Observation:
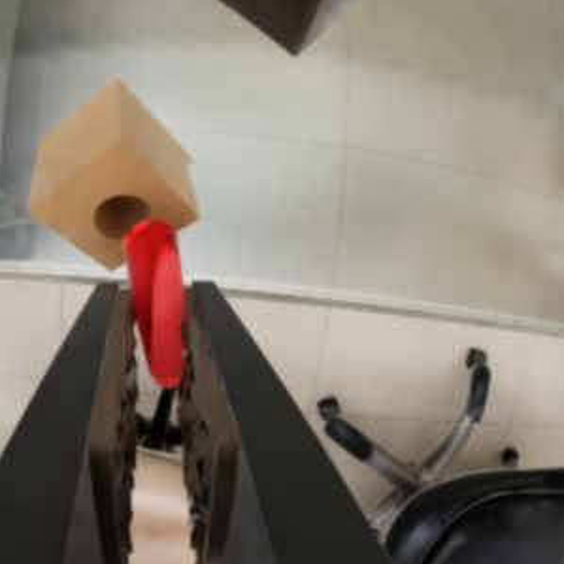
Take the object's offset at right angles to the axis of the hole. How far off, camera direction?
2.1 mm too far from the camera.
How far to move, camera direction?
2.1 mm toward the camera.
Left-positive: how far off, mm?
-5.1 mm
